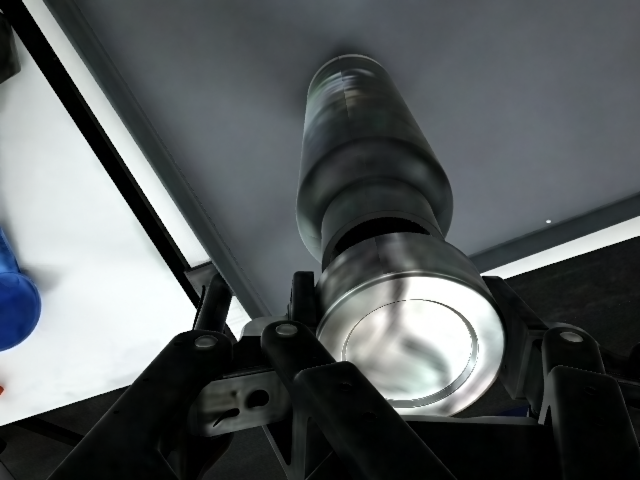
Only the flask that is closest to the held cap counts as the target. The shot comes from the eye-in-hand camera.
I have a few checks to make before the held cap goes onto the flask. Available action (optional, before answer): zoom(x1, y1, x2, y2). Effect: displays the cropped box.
zoom(240, 130, 550, 440)
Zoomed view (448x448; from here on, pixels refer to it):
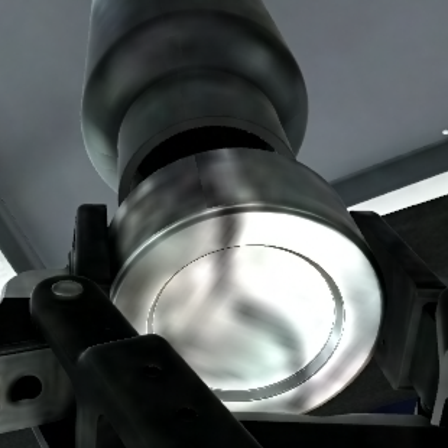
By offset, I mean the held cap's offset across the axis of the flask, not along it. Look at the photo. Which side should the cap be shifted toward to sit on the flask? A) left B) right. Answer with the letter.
A
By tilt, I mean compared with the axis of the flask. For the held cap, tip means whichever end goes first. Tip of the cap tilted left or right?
Left
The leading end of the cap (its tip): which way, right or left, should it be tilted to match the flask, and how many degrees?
Right, 1.7°
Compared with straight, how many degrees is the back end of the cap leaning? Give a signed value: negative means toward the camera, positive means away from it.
-2.3°
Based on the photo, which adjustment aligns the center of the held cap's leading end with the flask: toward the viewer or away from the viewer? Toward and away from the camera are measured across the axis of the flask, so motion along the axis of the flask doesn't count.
away
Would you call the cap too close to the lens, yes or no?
Yes
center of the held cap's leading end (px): [226, 259]
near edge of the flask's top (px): [192, 117]
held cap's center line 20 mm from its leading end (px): [242, 316]
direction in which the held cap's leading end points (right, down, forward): [-0.02, -0.44, 0.90]
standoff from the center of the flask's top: 29.8 mm
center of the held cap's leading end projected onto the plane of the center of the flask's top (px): [211, 189]
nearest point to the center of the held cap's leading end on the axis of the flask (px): [225, 269]
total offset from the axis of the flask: 2.7 mm
